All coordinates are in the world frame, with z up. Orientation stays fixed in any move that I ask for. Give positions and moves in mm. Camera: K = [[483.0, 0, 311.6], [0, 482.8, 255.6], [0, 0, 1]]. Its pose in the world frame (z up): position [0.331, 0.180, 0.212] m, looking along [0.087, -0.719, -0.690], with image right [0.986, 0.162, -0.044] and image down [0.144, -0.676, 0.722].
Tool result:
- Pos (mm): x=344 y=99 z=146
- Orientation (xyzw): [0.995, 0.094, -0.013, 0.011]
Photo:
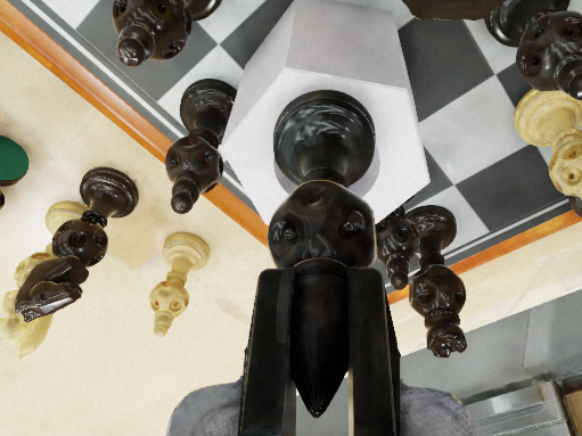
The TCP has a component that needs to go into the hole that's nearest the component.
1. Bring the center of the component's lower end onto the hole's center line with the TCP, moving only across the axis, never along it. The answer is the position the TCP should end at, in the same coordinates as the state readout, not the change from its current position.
x=347 y=86 z=146

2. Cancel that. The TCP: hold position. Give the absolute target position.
x=344 y=99 z=146
